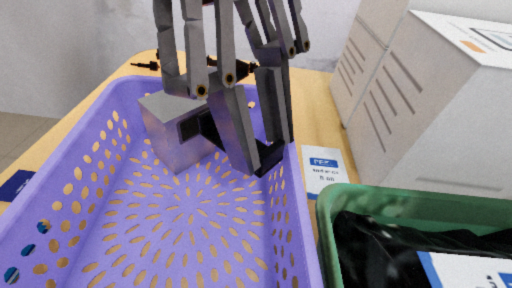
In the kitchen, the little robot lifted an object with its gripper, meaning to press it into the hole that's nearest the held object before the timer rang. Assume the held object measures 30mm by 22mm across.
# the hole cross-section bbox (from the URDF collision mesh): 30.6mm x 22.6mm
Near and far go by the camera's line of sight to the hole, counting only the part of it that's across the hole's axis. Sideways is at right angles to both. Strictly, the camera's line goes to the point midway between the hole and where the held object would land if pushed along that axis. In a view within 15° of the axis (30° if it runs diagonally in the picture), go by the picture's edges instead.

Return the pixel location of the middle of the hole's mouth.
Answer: (195, 125)

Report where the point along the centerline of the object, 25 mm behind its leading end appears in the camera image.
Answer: (229, 130)

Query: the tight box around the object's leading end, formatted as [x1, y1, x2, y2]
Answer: [196, 102, 223, 134]

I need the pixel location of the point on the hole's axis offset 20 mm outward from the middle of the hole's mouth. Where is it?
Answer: (208, 136)

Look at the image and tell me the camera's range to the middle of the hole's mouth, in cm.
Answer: 22.3 cm

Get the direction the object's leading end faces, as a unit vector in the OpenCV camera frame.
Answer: [-0.73, -0.48, 0.48]

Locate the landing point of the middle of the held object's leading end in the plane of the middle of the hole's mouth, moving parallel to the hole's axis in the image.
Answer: (205, 114)

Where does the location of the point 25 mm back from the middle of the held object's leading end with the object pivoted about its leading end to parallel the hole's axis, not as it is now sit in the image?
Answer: (229, 132)

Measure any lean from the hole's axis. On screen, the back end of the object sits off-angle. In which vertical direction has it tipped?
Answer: Up

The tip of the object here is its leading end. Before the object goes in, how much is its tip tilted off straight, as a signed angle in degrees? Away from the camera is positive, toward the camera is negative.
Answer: +4°

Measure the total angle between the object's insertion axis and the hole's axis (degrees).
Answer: 5
